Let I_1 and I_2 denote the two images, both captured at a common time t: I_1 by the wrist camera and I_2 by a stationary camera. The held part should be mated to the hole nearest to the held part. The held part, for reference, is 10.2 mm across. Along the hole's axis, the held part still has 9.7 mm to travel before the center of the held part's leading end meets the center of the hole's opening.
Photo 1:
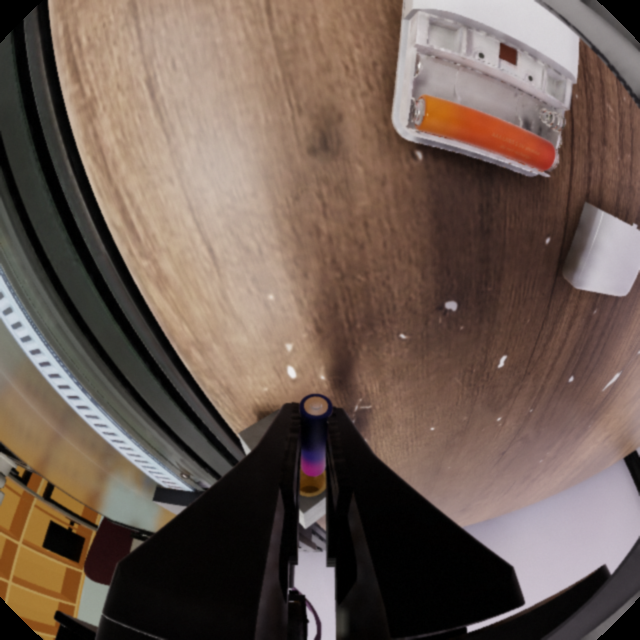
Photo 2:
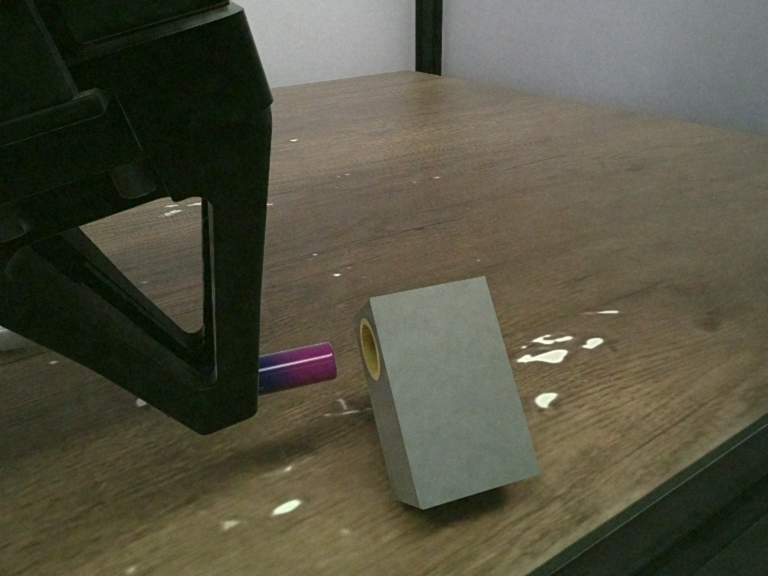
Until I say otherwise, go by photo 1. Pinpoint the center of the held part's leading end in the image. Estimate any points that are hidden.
[313, 466]

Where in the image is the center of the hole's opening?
[309, 479]

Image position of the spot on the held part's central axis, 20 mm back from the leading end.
[314, 443]

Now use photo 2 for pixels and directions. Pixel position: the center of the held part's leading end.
[333, 360]

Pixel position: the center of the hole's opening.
[369, 349]

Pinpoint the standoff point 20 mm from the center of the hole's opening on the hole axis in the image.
[295, 365]

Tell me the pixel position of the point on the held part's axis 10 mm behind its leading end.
[296, 368]

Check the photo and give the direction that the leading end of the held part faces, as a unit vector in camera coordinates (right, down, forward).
[0.95, -0.18, 0.25]

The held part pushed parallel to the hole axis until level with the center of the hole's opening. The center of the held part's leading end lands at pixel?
[368, 352]

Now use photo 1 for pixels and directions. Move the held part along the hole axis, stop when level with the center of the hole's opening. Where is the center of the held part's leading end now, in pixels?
[313, 474]

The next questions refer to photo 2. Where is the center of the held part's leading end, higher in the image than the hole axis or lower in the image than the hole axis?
Lower

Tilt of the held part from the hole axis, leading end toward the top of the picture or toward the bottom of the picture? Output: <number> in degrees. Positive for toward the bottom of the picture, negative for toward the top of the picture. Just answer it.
-0.1

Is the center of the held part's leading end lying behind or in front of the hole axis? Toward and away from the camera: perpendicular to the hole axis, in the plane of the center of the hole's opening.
Behind

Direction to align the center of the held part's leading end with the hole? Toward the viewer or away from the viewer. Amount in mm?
3 mm toward
